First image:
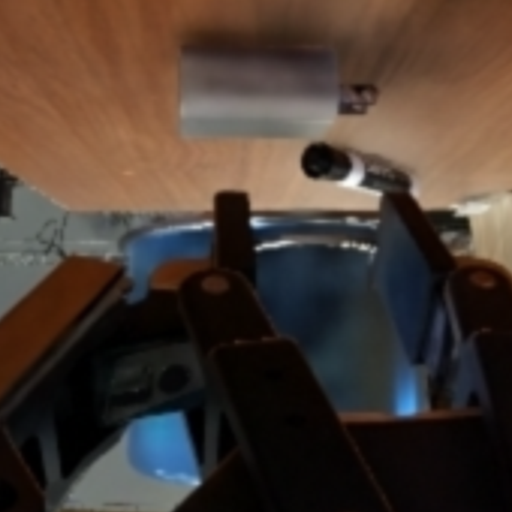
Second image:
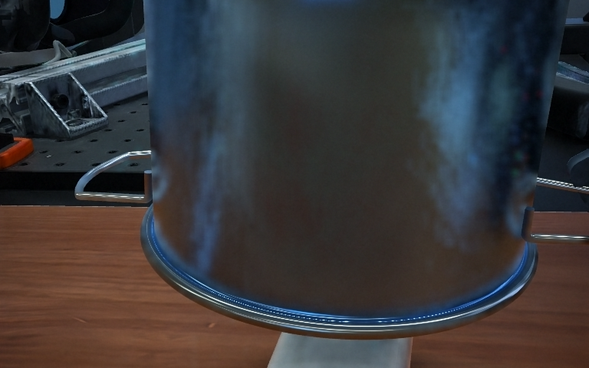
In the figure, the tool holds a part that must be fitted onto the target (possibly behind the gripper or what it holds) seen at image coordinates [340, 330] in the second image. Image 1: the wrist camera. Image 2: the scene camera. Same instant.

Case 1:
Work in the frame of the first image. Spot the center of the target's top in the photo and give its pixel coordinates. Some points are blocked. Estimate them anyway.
x=253, y=130
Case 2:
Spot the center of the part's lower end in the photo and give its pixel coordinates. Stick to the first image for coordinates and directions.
x=277, y=241
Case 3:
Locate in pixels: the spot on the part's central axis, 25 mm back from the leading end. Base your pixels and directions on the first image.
x=279, y=323
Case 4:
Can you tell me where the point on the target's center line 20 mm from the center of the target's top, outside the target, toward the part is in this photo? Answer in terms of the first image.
x=254, y=193
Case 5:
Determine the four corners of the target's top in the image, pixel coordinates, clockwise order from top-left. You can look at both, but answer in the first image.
x=177, y=117, x=338, y=119, x=319, y=141, x=177, y=139
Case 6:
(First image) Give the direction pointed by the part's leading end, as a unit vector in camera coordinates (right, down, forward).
[0.00, -0.96, 0.28]
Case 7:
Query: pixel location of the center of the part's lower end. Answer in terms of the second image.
x=335, y=229
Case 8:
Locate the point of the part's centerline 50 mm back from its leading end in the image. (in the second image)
x=347, y=33
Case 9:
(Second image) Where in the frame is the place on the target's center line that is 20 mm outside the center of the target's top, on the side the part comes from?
x=338, y=268
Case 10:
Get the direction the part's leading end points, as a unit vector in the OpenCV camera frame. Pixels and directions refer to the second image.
[-0.03, 0.92, 0.39]
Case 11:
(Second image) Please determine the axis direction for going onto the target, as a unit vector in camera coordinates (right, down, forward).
[0.05, 0.93, 0.37]
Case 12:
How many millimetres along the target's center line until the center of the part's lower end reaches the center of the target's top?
34.9 mm
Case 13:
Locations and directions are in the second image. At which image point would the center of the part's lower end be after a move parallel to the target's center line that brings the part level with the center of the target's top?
x=339, y=344
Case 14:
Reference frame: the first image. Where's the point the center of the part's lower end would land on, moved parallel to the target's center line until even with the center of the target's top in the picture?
x=275, y=129
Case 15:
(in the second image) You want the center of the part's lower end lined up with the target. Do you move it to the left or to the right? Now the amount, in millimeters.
Right, 0.3 mm
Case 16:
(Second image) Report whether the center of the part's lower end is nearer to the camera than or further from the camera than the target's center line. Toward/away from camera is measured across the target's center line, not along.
Nearer
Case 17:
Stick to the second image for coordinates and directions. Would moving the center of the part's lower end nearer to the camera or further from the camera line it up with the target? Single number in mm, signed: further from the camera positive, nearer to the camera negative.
6.8
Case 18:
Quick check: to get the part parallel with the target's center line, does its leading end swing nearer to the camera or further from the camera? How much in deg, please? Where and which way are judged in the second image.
Nearer, 1°
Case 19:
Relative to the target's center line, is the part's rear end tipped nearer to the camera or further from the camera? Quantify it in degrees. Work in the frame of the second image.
Nearer, 1°
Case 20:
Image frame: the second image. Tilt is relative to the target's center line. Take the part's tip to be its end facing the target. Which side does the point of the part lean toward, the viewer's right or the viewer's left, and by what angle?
The viewer's left, 5°
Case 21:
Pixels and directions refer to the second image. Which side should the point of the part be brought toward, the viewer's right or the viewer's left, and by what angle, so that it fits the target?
The viewer's right, 5°
